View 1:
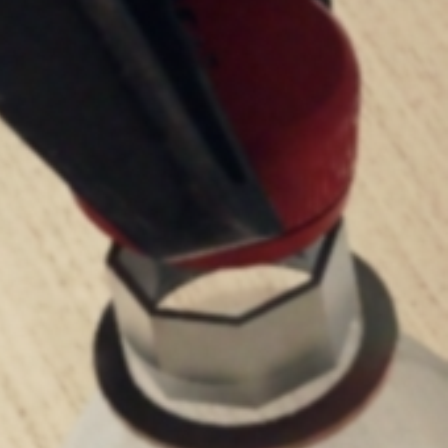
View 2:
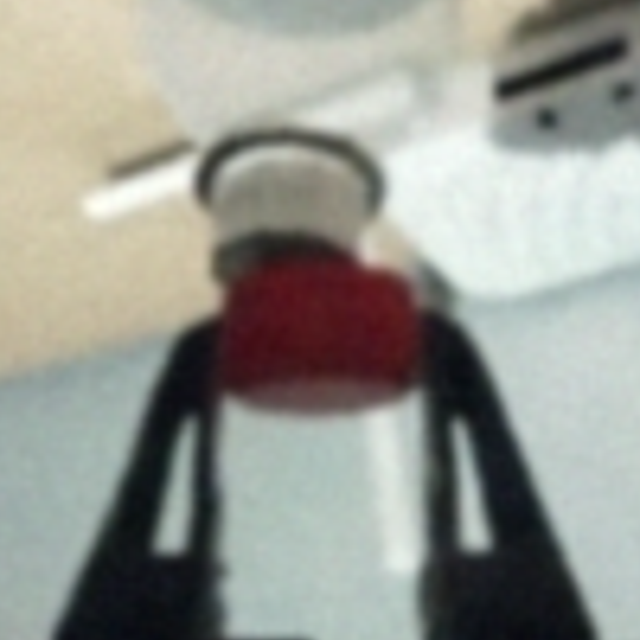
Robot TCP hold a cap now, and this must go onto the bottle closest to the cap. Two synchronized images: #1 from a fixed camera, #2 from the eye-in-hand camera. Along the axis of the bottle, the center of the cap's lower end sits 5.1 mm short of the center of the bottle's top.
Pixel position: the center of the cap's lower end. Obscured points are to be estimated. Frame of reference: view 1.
[207, 167]
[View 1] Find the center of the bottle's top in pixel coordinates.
[223, 239]
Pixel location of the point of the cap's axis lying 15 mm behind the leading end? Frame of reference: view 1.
[217, 64]
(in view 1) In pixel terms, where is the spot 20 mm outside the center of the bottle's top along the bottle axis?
[196, 107]
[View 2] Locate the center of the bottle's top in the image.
[285, 271]
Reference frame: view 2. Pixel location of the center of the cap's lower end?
[318, 294]
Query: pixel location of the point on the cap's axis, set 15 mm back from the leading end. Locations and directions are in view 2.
[320, 386]
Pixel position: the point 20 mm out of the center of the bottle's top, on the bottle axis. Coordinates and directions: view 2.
[278, 383]
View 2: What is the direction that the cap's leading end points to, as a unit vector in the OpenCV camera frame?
[0.00, -0.89, 0.46]
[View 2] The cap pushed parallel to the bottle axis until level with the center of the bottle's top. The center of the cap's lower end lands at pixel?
[320, 266]
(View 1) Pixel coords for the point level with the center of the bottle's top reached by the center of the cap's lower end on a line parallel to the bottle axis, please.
[214, 200]
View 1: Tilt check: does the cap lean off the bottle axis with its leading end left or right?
left
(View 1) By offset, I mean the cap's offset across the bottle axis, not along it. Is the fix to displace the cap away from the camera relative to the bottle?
No
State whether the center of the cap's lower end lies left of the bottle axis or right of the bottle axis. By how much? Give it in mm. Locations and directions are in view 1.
left, 0.1 mm
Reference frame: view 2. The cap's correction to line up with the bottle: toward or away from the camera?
Away
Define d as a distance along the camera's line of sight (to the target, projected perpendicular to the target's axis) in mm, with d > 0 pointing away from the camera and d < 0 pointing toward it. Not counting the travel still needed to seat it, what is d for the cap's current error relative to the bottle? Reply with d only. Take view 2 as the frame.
-2.2
